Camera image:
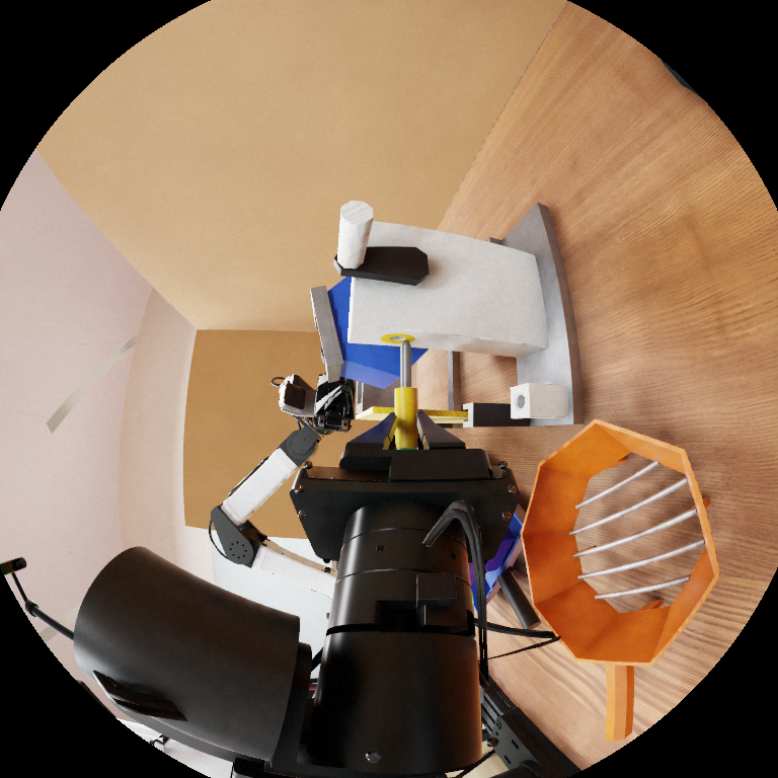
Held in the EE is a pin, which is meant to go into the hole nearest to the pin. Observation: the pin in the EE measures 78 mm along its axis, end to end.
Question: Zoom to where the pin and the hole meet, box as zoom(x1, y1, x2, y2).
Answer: zoom(340, 280, 450, 390)
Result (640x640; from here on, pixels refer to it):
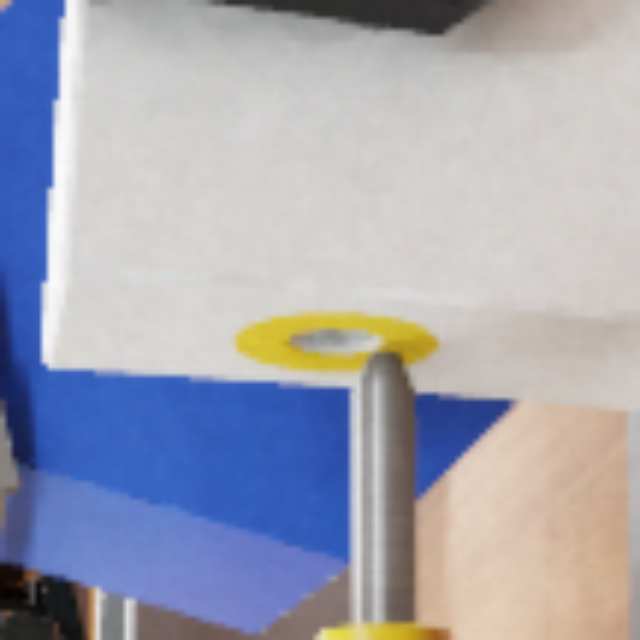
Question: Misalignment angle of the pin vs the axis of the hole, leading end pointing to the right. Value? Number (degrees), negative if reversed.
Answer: -1
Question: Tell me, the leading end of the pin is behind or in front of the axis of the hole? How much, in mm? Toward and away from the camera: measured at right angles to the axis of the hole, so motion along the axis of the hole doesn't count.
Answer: Unclear from this view: probably between 1 mm in front and 10 mm behind. A closer look or another angle would help.
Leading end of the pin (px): (383, 354)
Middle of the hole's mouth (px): (335, 344)
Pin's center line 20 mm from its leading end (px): (384, 506)
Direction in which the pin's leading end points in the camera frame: [0.01, -0.99, 0.15]
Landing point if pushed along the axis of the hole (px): (383, 348)
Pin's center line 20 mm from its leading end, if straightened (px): (383, 506)
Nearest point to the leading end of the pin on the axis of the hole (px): (335, 350)
